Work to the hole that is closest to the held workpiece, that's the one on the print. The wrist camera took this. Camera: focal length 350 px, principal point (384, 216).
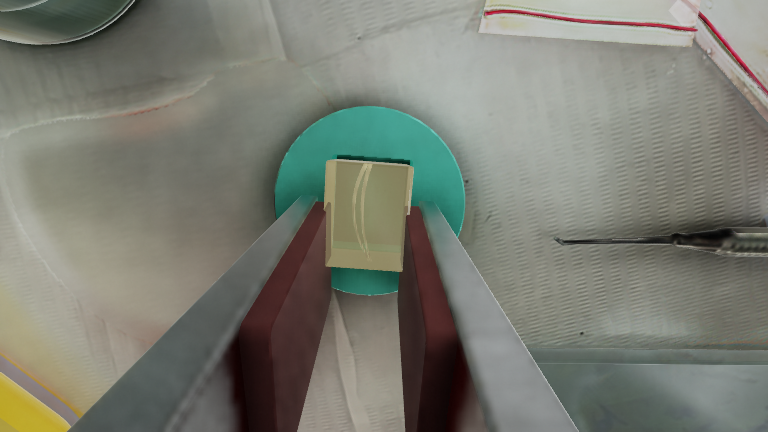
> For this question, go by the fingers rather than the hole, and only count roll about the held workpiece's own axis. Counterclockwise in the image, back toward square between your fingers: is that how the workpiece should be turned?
Yes
